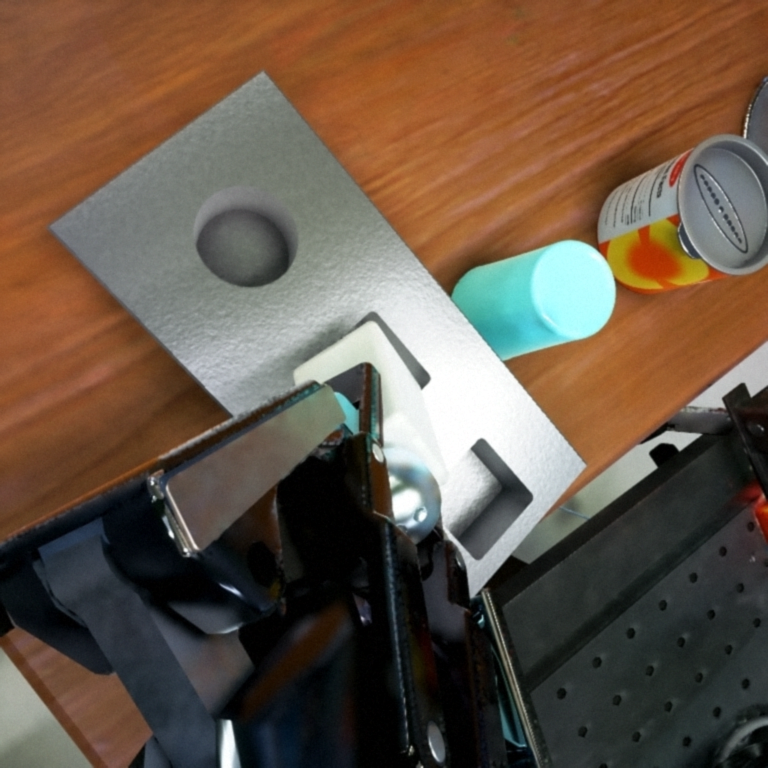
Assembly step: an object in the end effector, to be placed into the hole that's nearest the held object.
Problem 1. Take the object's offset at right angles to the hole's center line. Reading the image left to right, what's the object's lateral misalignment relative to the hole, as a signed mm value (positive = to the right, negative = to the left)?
-8 mm

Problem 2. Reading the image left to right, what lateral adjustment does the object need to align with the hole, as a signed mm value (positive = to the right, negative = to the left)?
+8 mm

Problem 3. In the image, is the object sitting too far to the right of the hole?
No

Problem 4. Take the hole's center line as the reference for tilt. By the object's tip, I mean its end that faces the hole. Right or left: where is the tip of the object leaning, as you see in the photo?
right

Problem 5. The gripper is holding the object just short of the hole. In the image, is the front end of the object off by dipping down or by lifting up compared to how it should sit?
up

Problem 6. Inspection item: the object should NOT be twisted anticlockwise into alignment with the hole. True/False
False

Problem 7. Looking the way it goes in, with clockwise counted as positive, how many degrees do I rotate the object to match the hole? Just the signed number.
-4

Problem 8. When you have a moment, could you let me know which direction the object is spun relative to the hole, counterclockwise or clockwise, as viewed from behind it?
Clockwise

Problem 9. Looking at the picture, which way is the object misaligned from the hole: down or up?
Down

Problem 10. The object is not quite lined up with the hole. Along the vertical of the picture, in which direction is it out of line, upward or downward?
Downward
